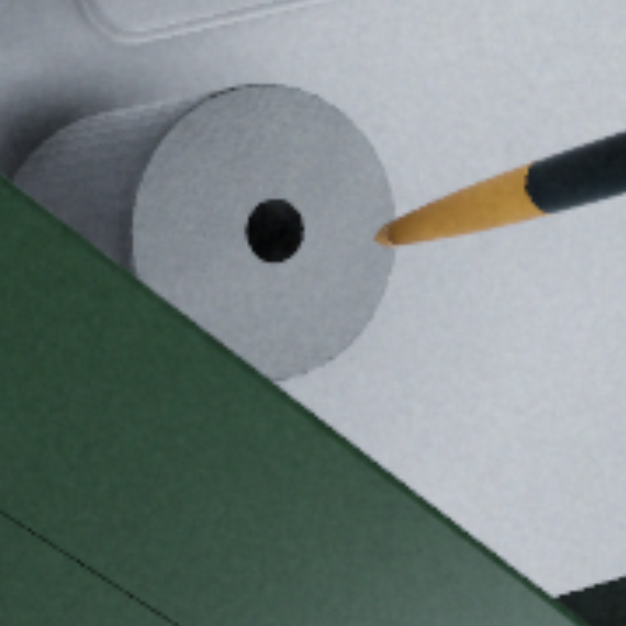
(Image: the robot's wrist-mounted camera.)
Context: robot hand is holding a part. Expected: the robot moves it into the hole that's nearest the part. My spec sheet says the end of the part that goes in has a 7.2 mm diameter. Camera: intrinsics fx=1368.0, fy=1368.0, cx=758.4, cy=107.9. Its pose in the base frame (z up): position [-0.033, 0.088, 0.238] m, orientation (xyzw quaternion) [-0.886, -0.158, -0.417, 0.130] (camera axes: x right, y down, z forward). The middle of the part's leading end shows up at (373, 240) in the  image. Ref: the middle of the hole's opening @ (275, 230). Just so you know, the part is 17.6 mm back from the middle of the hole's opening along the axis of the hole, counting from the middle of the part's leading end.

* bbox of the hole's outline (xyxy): [246, 199, 303, 262]
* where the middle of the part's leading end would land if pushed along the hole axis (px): (306, 244)
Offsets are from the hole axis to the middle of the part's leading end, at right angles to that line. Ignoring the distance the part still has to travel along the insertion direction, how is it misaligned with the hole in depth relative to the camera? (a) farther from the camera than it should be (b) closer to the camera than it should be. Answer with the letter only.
a
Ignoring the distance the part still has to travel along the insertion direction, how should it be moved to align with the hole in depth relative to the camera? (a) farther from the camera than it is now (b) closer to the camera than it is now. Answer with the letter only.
b
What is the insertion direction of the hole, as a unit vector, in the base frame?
[0.00, 0.00, -1.00]
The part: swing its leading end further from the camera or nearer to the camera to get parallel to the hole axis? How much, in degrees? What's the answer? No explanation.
3° nearer
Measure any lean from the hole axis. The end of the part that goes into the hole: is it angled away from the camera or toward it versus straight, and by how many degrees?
Away from the camera, 3°
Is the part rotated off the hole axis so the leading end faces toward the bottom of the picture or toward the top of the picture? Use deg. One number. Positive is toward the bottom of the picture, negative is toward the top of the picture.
8
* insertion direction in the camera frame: [-0.78, 0.10, 0.62]
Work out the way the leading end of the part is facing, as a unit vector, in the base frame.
[0.10, -0.10, -0.99]
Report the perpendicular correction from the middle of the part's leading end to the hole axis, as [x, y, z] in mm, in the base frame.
[-6.0, 0.3, 0.0]
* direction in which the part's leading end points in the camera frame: [-0.73, 0.23, 0.64]
